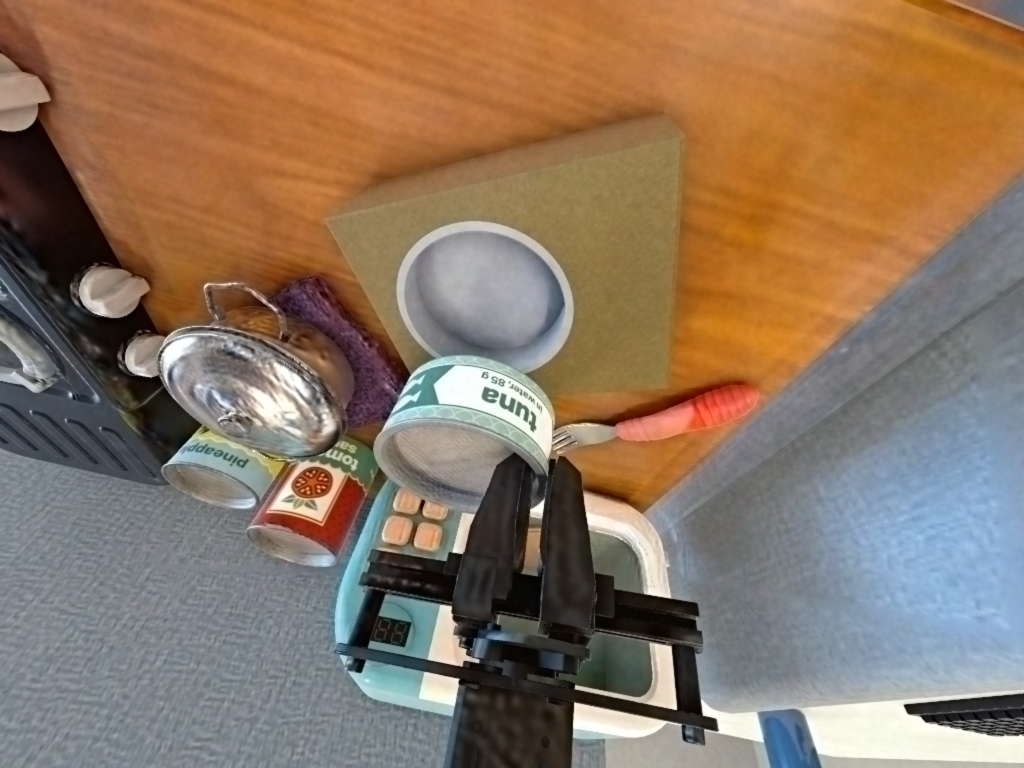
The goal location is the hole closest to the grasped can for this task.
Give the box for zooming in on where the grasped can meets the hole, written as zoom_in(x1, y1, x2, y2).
zoom_in(300, 100, 720, 520)
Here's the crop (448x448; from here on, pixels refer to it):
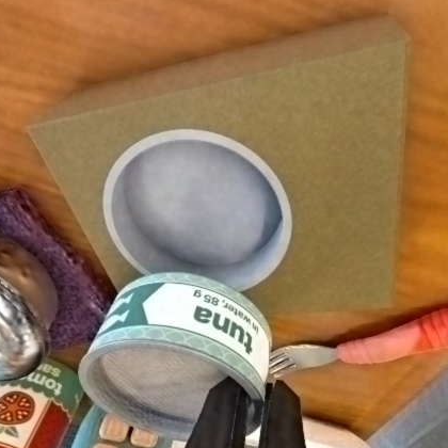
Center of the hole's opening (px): (196, 226)
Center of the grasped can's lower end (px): (191, 330)
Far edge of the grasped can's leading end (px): (178, 371)
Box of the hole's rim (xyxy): [111, 139, 282, 290]
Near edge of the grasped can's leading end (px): (209, 276)
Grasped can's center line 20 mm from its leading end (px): (179, 372)
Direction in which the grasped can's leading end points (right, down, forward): [0.18, -0.72, 0.67]
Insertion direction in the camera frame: [0.13, -0.69, 0.71]
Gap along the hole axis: 27.8 mm
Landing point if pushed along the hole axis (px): (203, 284)
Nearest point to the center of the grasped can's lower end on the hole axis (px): (181, 271)
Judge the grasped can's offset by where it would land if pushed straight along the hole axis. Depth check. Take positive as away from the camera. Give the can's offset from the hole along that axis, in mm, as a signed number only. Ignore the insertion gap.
+29.2
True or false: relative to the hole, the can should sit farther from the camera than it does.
False
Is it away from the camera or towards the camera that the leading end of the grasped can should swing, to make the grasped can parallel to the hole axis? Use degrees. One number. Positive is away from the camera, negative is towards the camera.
3.3
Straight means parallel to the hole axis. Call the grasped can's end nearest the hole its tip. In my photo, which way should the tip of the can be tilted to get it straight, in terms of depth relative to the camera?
Away from the camera
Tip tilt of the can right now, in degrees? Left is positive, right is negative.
-1.9°
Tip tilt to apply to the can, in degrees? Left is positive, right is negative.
+1.9°
